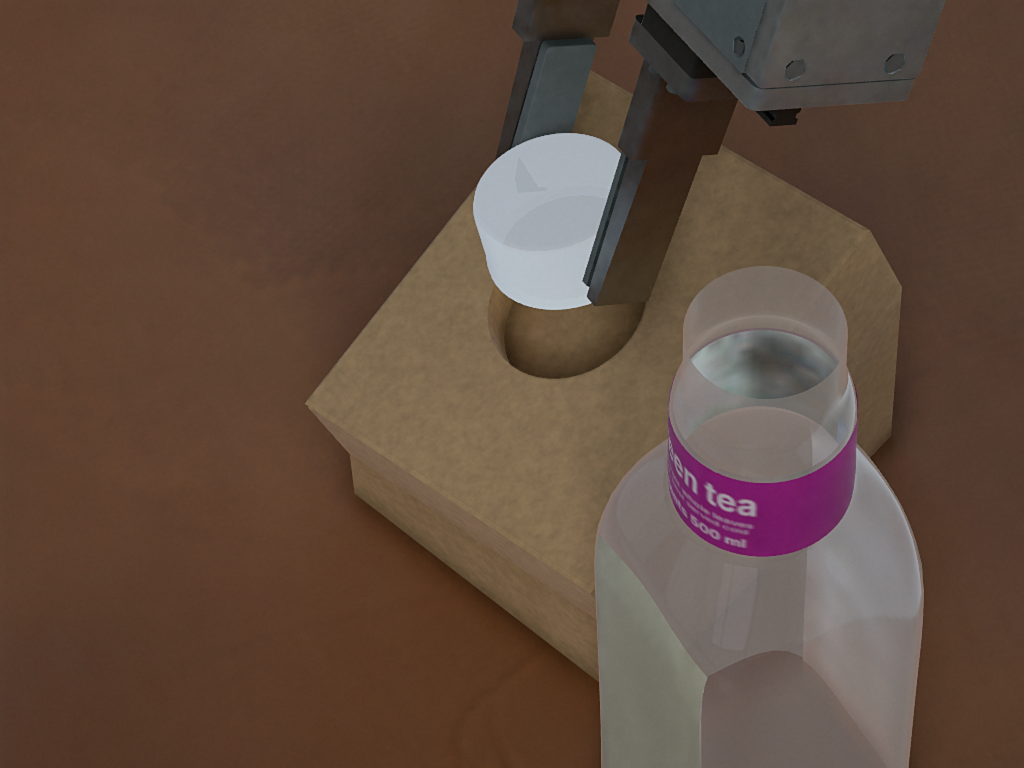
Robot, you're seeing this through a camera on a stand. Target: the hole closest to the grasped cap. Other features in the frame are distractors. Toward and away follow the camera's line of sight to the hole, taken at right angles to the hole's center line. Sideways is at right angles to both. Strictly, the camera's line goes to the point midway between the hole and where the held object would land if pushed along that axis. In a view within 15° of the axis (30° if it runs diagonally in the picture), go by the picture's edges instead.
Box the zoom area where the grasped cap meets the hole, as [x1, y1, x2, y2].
[320, 60, 720, 460]
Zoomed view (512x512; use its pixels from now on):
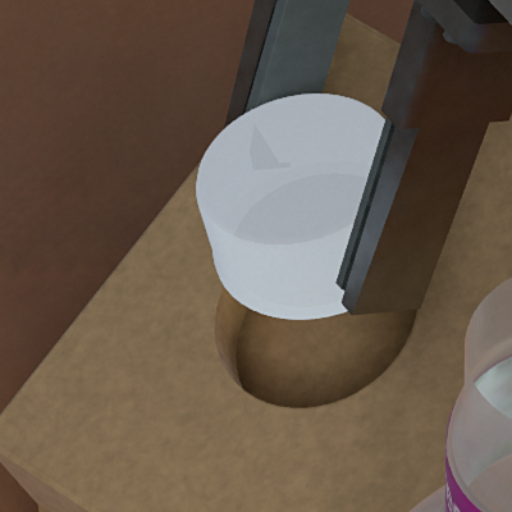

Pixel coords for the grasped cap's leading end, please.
(318,239)

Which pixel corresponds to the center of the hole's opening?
(315,310)

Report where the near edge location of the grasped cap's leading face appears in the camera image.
(368,302)

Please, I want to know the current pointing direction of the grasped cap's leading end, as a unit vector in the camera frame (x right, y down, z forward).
[0.21, 0.64, 0.73]

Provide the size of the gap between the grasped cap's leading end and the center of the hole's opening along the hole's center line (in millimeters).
10.4

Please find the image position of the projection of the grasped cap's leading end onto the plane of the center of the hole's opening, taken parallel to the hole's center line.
(336,264)

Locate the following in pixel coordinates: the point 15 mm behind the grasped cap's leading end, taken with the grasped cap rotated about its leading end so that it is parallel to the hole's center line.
(292,202)

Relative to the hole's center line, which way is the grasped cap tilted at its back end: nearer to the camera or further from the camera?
Further

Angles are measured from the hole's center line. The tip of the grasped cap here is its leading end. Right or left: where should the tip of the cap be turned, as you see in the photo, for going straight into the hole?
right

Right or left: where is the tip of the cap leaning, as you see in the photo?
left

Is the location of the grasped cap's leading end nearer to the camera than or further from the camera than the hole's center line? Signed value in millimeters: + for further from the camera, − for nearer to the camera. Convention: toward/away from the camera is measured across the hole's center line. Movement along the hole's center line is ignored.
5.9
